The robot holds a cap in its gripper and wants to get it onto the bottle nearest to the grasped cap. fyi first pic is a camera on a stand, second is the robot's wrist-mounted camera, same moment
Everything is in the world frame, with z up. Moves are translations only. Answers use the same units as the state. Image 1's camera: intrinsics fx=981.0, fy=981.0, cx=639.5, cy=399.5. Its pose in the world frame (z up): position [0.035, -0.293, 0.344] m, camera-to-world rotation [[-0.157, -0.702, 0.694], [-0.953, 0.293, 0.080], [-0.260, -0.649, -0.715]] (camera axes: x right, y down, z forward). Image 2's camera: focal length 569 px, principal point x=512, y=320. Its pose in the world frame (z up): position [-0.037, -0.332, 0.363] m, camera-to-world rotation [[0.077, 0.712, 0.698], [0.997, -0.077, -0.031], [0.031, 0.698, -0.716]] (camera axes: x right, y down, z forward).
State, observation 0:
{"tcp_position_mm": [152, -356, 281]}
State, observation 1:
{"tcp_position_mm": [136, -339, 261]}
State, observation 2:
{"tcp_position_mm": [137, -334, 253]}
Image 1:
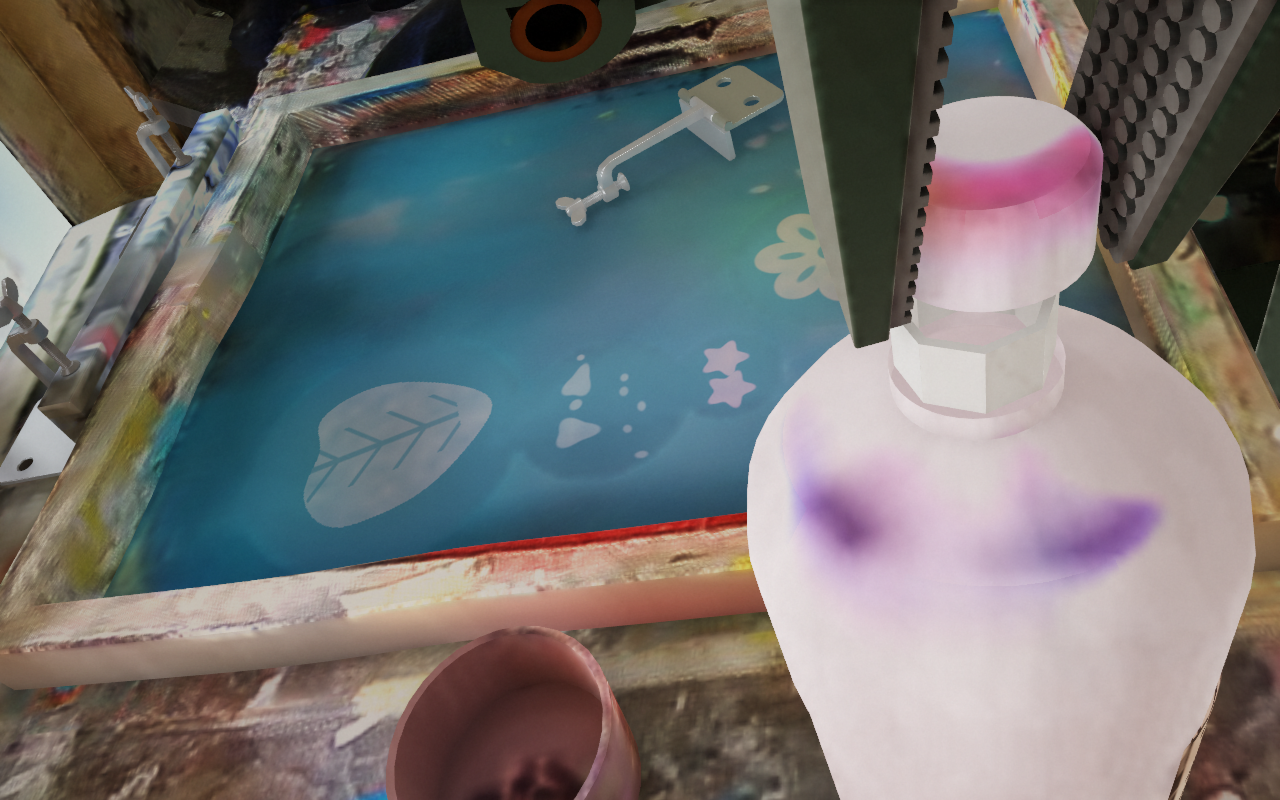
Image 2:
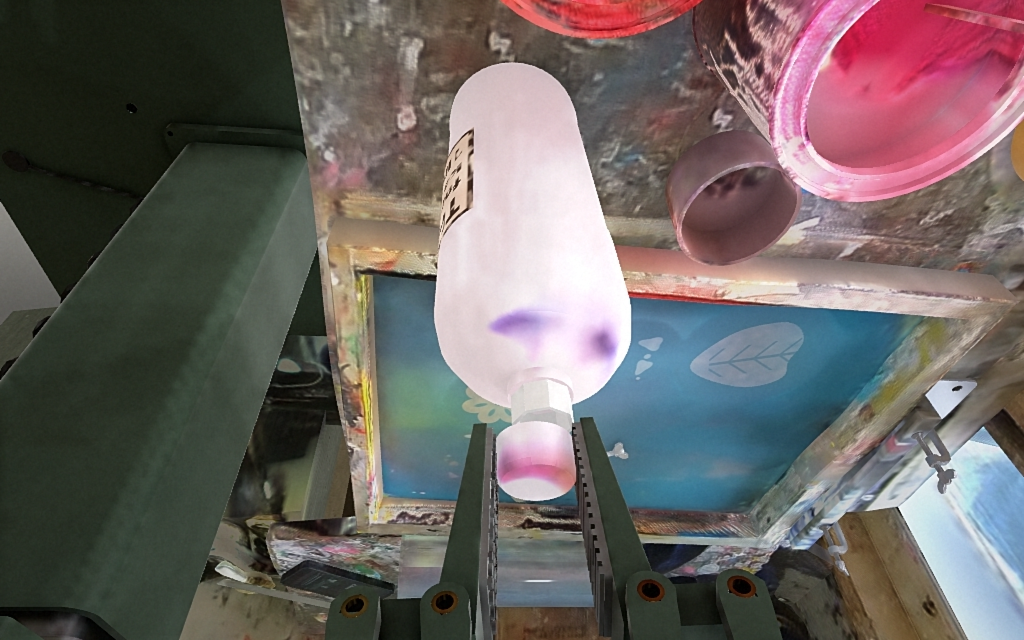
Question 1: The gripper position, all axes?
[137, -334, 253]
